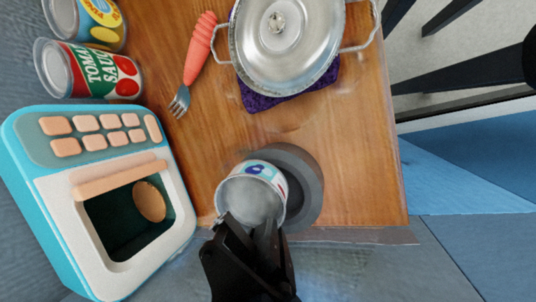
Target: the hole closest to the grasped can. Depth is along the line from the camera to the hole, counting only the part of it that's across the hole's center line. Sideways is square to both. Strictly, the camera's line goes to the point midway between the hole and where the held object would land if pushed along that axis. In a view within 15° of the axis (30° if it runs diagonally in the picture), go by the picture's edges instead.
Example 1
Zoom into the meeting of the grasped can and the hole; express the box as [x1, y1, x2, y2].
[170, 120, 330, 280]
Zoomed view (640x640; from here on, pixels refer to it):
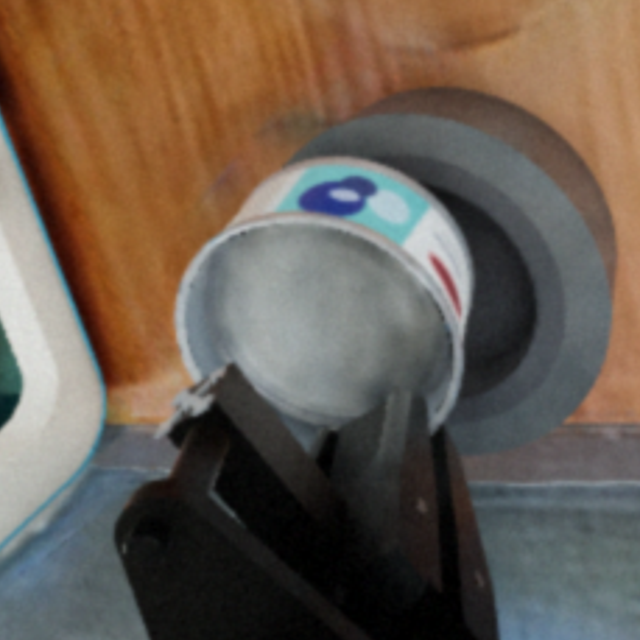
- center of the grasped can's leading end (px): x=349, y=270
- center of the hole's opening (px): x=415, y=295
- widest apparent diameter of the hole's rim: 244 px
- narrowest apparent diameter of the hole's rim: 201 px
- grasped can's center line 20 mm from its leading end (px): x=328, y=315
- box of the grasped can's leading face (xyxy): [232, 155, 473, 372]
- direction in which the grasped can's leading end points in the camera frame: [0.19, -0.33, 0.92]
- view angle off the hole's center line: 34.8 deg
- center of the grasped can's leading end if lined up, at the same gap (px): x=398, y=320
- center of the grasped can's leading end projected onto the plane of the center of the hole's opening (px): x=369, y=248
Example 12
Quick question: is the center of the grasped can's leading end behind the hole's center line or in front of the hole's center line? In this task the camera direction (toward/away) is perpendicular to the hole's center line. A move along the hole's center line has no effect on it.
in front
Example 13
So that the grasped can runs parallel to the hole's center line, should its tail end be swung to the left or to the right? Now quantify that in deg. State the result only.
10.1 deg left
